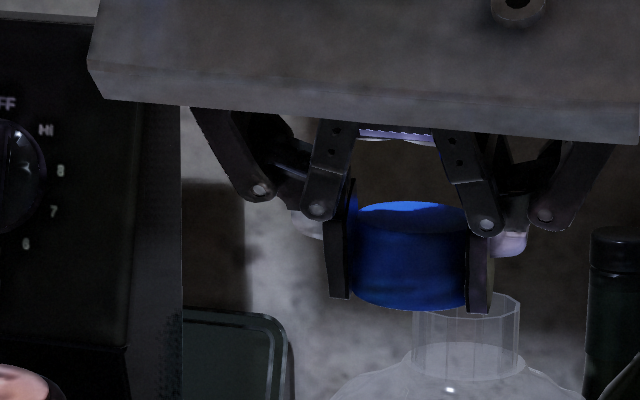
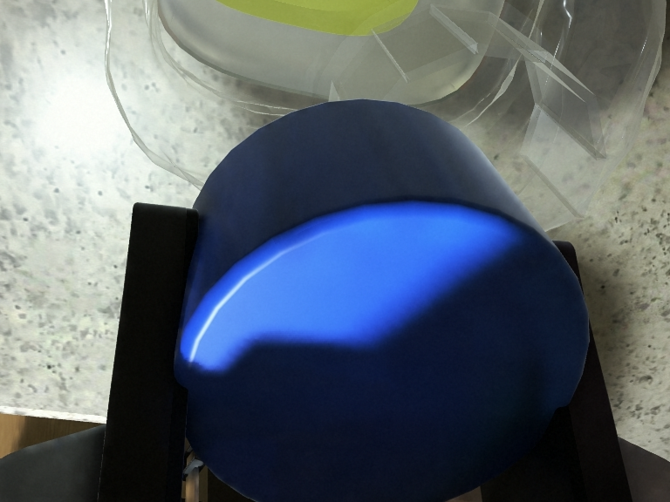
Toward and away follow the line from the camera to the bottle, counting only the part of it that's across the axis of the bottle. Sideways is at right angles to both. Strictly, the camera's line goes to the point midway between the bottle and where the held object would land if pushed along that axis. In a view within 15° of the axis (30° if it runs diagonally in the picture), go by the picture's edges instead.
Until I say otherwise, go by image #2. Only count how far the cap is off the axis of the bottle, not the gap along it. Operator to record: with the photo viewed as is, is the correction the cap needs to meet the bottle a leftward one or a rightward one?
Rightward
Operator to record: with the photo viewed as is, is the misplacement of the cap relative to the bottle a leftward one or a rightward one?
Leftward
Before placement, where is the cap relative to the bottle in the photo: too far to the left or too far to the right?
It's too far to the left.
